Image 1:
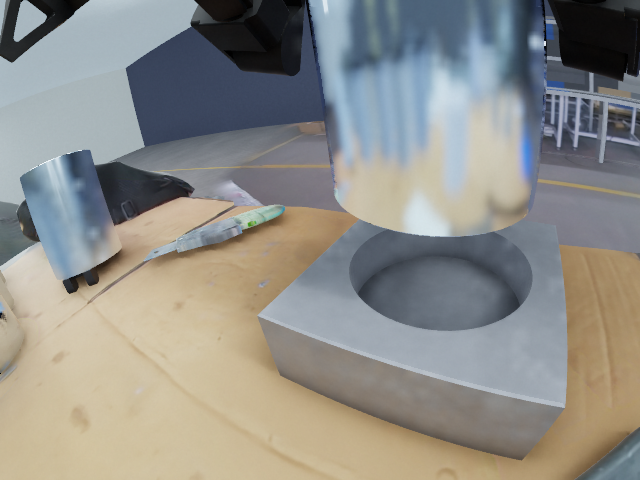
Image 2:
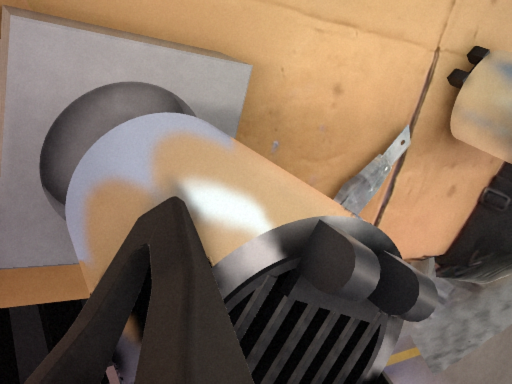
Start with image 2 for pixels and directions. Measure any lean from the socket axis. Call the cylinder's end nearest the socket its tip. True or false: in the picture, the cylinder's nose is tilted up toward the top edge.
False

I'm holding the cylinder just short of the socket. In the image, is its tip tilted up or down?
Down

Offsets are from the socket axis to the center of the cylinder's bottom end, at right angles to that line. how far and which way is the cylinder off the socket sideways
3.8 mm right

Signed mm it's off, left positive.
-3.8 mm

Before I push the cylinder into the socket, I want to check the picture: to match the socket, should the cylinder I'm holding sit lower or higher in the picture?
higher

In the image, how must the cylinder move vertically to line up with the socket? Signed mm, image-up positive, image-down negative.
+5.4 mm

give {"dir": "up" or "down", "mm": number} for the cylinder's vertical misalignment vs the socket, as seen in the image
{"dir": "down", "mm": 5.4}

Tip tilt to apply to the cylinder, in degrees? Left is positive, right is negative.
+2°

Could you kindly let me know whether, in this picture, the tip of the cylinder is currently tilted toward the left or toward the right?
The tip is tilted toward the right.

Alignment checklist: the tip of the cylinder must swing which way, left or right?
left
